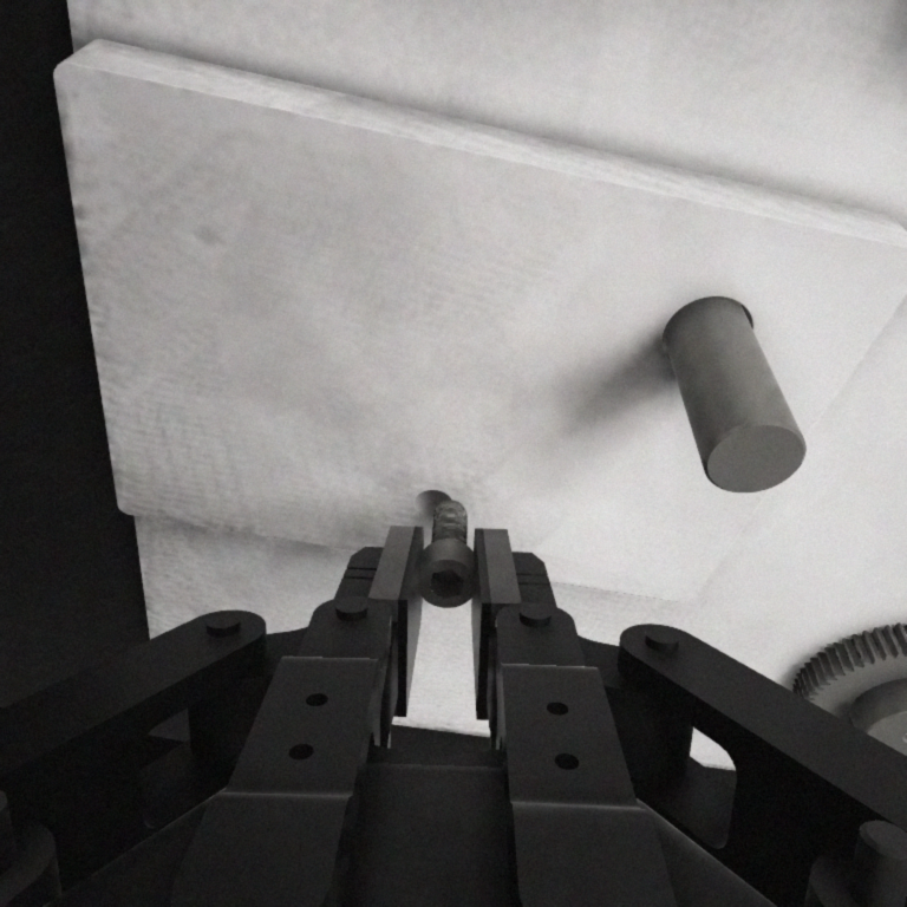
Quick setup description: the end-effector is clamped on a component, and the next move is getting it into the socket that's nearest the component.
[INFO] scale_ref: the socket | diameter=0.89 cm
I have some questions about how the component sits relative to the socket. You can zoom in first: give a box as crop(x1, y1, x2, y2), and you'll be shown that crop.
crop(360, 470, 530, 640)
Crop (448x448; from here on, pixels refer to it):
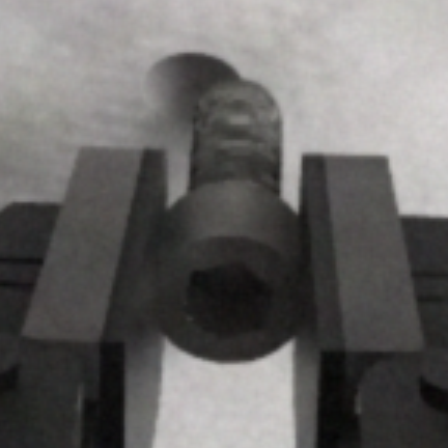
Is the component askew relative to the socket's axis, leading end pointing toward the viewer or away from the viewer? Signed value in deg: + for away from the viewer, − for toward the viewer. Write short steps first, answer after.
If it were straight, the component would be seen about 47° from end-on
It's seen about 31° from end-on
Its tail end leans 47 - 31 = 16° toward the viewer, so its leading end points away from the viewer
Answer: 16
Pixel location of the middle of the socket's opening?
(193, 89)
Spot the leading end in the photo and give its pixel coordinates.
(238, 117)
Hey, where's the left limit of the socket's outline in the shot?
(143, 86)
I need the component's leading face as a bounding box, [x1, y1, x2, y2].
[194, 79, 282, 154]
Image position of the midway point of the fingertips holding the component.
(228, 299)
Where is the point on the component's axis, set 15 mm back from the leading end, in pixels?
(233, 209)
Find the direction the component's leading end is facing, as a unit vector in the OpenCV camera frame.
[0.03, -0.44, 0.90]
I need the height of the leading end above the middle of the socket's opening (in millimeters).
2.8 mm
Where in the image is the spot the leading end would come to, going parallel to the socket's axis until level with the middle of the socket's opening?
(240, 94)
